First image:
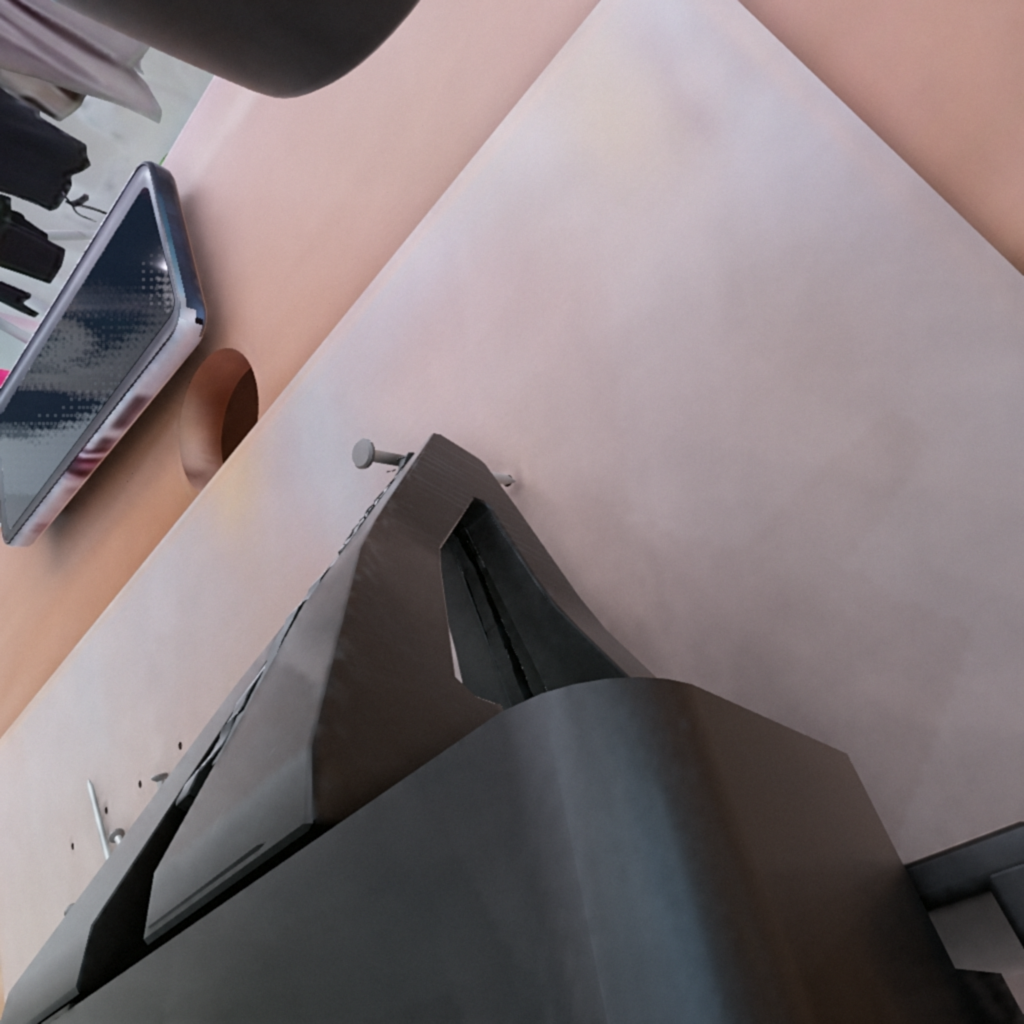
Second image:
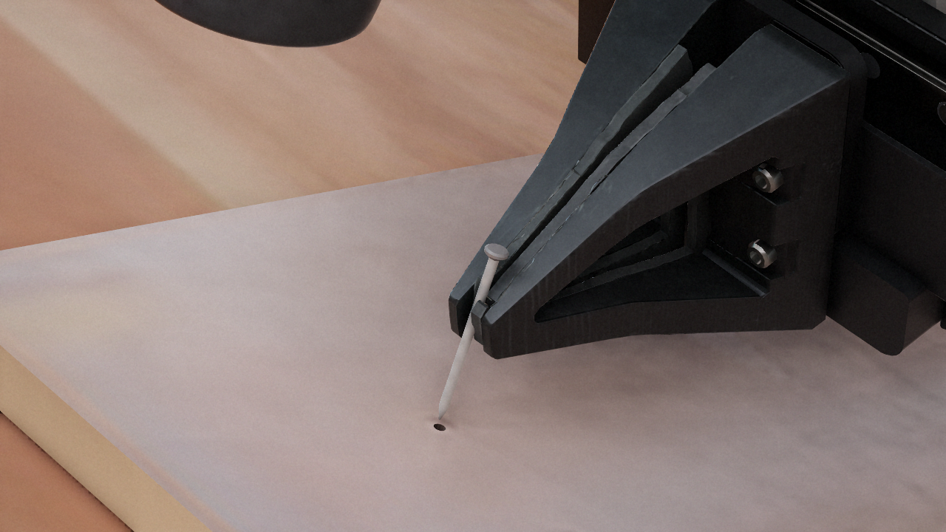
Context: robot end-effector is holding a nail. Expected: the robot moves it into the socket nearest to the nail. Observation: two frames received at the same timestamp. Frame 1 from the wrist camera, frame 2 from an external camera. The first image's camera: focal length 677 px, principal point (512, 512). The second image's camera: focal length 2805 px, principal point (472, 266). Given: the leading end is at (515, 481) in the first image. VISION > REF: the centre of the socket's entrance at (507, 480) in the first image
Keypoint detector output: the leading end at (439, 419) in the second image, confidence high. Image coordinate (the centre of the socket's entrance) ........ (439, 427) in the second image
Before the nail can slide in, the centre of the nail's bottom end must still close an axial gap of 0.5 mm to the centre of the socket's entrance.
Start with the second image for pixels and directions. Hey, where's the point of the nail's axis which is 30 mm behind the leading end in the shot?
(484, 287)

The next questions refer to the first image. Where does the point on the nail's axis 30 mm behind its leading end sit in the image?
(401, 460)

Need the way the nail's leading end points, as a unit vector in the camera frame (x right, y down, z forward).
[0.62, 0.07, 0.78]

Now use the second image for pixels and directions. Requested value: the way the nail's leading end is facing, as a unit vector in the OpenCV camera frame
[-0.29, 0.85, 0.45]

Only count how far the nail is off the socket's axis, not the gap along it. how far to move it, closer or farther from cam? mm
closer, 2 mm

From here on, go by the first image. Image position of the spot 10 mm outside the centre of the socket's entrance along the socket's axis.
(474, 474)

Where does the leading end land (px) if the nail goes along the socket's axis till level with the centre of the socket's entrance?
(516, 481)

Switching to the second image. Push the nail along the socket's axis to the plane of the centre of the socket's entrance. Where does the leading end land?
(438, 421)
